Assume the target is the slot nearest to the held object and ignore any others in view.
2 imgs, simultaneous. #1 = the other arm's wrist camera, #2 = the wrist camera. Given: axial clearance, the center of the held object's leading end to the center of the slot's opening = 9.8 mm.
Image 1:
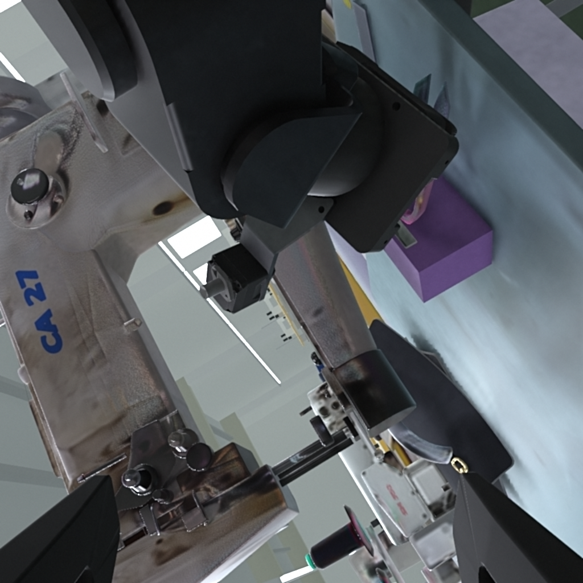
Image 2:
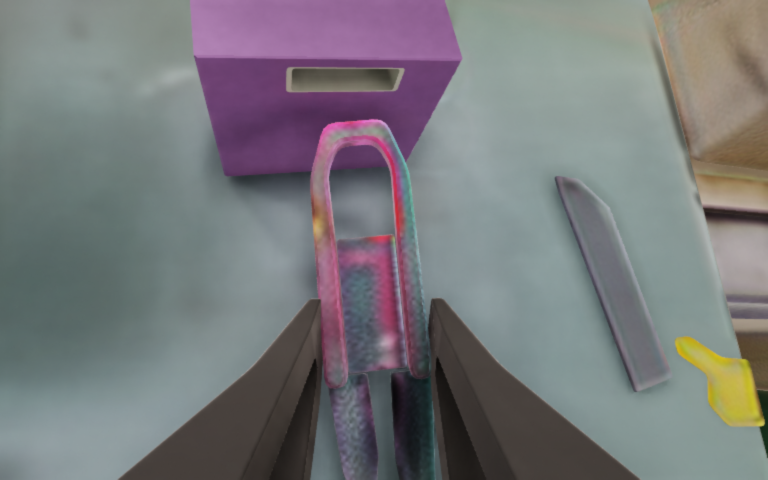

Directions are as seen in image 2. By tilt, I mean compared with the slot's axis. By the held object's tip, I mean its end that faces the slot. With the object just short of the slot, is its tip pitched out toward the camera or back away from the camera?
Out toward the camera
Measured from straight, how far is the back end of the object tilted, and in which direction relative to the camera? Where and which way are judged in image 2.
16°, away from the camera
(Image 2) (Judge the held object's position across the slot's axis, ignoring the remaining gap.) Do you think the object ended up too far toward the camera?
No
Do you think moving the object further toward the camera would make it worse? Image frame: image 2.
No
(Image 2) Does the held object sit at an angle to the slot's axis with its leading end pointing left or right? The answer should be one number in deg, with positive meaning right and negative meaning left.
6
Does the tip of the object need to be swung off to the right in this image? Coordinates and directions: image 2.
No.
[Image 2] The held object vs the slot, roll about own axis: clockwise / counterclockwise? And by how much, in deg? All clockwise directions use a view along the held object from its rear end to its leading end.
counterclockwise, 13°
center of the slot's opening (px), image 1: (399, 230)
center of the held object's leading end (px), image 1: (404, 216)
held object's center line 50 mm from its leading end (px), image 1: (417, 158)
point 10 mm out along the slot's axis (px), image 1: (398, 221)
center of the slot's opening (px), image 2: (345, 80)
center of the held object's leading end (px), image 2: (354, 124)
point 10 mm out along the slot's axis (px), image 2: (352, 112)
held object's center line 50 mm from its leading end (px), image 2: (372, 311)
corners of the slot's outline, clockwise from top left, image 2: (292, 68), (400, 69), (392, 90), (291, 91)
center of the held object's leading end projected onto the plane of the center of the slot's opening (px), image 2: (348, 93)
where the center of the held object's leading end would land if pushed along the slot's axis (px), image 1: (405, 225)
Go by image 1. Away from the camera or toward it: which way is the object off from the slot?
away
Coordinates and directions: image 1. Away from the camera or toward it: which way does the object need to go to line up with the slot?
toward
